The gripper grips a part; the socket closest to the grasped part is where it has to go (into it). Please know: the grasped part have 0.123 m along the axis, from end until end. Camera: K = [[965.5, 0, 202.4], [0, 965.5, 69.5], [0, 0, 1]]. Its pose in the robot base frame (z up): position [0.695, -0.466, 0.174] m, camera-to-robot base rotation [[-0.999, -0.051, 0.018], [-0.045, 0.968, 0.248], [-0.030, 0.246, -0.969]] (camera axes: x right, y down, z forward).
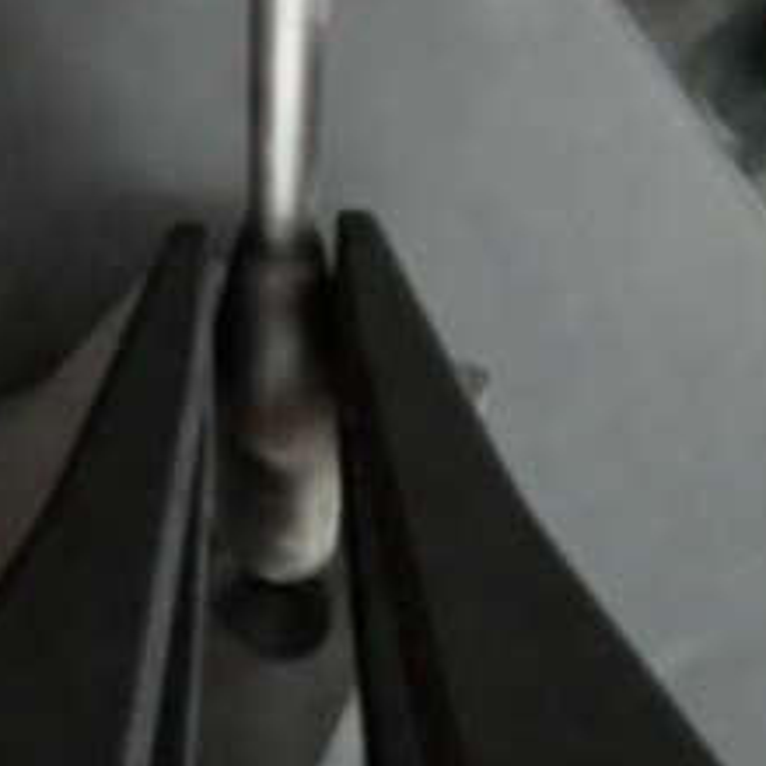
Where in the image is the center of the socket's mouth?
(267, 597)
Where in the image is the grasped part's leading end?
(271, 525)
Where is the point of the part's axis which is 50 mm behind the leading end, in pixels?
(284, 214)
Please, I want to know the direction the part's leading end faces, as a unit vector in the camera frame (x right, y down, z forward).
[0.02, 0.81, 0.58]
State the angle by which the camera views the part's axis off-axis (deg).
29 degrees
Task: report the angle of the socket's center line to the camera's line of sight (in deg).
29 degrees
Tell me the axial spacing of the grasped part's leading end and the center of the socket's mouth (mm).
7 mm
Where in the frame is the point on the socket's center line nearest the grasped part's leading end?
(268, 565)
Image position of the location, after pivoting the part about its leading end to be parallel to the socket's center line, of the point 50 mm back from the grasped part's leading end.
(282, 191)
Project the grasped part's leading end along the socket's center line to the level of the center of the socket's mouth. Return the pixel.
(270, 557)
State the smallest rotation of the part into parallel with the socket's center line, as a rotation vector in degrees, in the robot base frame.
[3, 0, 0]
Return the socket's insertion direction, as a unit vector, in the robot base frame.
[-0.05, 0.95, -0.31]
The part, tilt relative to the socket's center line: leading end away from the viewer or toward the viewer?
Away
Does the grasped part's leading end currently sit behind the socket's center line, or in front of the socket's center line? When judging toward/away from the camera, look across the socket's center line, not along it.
Behind
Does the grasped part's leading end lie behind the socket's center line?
Yes
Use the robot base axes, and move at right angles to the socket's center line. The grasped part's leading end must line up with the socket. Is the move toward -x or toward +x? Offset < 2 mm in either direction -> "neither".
neither
